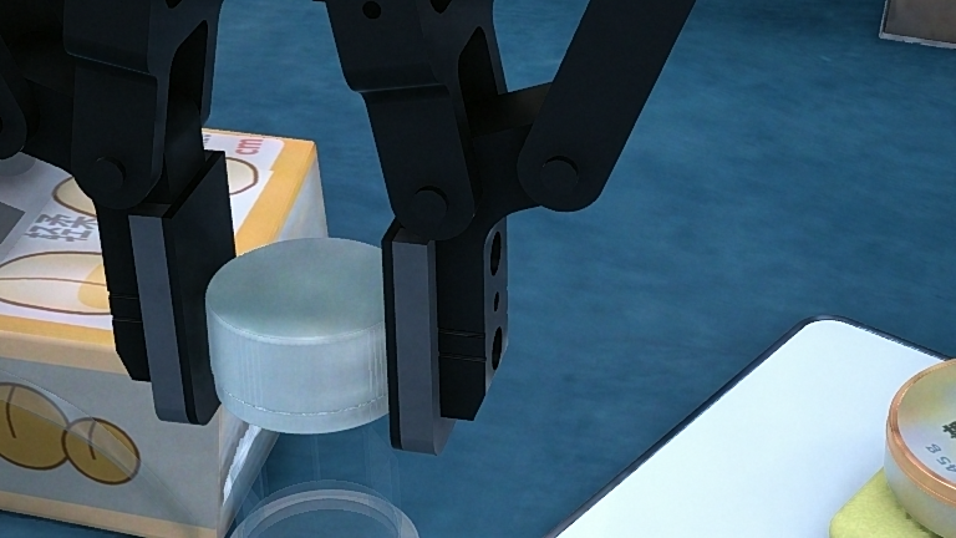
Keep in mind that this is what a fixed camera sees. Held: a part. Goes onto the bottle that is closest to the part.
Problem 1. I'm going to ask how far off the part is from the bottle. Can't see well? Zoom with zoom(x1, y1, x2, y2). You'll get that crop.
zoom(150, 128, 560, 538)
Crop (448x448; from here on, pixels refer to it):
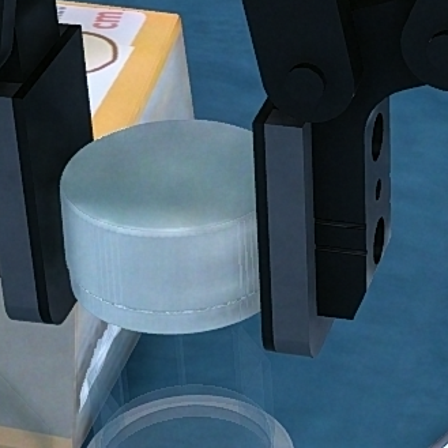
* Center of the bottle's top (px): [179, 368]
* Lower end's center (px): [180, 273]
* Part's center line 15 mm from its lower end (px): [174, 181]
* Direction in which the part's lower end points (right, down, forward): [0.02, 0.87, 0.50]
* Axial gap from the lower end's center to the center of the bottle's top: 14 mm
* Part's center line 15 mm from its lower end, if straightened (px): [172, 184]
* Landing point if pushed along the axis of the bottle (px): [187, 353]
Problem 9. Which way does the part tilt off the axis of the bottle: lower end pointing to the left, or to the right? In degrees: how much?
Left, 1.1°
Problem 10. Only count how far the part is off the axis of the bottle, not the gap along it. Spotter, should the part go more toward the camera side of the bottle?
Yes
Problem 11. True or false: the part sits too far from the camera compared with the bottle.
True
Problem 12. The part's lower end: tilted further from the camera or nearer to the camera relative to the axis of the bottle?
Nearer
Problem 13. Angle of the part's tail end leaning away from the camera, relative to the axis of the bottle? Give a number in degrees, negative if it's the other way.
2.8
